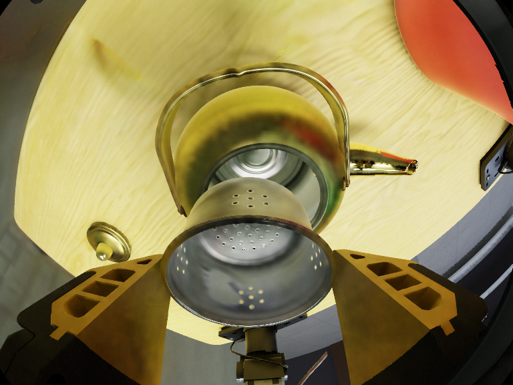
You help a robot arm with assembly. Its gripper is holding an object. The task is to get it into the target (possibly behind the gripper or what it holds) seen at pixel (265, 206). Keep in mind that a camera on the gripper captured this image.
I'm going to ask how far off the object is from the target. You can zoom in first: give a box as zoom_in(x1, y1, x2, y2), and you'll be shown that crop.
zoom_in(90, 70, 380, 360)
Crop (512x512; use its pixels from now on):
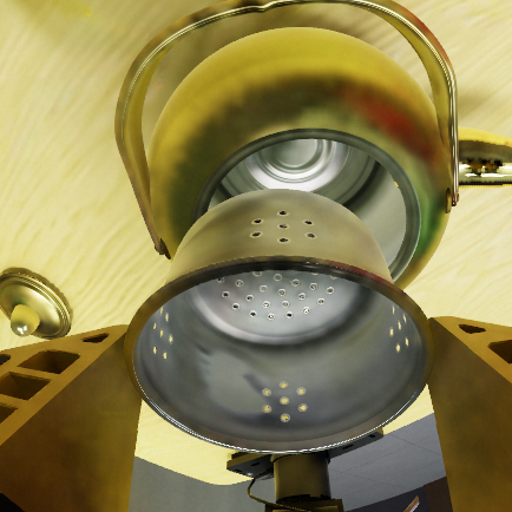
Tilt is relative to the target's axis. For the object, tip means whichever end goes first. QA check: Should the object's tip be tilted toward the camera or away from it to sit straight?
The tip should be tilted 4° toward the camera.
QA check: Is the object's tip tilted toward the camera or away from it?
The tip is tilted 4° away from the camera.
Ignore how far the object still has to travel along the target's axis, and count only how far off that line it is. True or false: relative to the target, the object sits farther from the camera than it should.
True
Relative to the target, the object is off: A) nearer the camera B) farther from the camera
B
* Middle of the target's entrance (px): (310, 239)
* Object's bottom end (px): (278, 276)
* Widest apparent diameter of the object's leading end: 188 px
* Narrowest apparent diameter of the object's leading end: 150 px
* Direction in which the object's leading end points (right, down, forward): [-0.05, -0.48, 0.88]
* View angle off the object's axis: 38 deg
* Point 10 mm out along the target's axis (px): (313, 258)
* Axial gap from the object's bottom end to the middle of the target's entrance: 13.6 mm
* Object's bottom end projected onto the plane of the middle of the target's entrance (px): (278, 250)
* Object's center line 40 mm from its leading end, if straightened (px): (283, 383)
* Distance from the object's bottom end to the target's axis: 11.8 mm
